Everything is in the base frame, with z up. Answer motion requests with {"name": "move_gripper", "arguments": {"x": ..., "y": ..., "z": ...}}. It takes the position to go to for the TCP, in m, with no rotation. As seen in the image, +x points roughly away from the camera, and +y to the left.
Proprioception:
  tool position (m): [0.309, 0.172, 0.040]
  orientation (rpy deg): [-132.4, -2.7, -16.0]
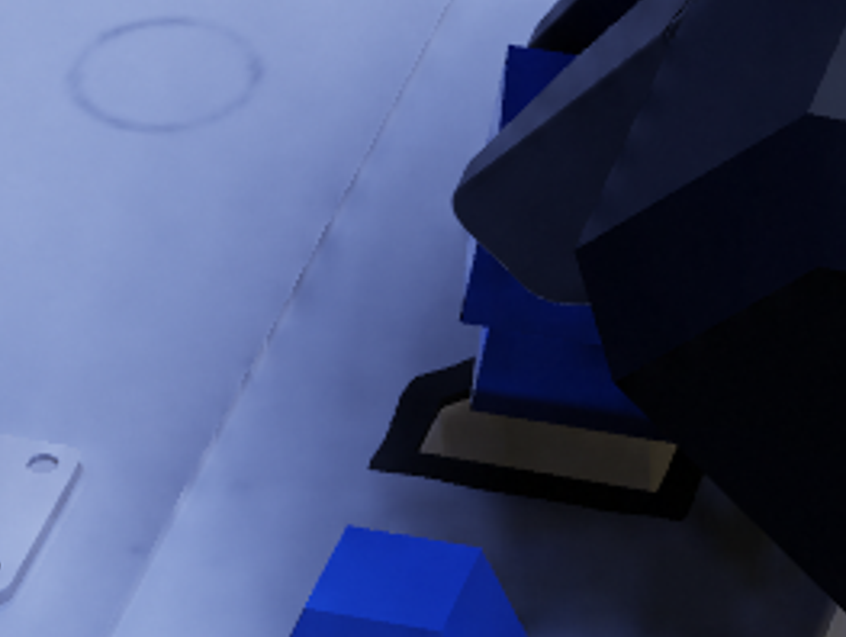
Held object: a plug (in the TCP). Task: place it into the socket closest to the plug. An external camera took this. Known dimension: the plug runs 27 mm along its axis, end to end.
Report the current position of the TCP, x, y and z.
[0.309, 0.172, 0.040]
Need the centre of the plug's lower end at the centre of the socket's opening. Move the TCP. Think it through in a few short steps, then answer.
Now at [0.309, 0.172, 0.040]
Move by [0.002, 0.002, -0.005]
x: 0.309 + 0.002 = 0.311
y: 0.172 + 0.002 = 0.174
z: 0.040 - 0.005 = 0.035
=> {"name": "move_gripper", "arguments": {"x": 0.311, "y": 0.174, "z": 0.035}}
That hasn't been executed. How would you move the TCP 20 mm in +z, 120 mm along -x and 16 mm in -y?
{"name": "move_gripper", "arguments": {"x": 0.189, "y": 0.156, "z": 0.060}}
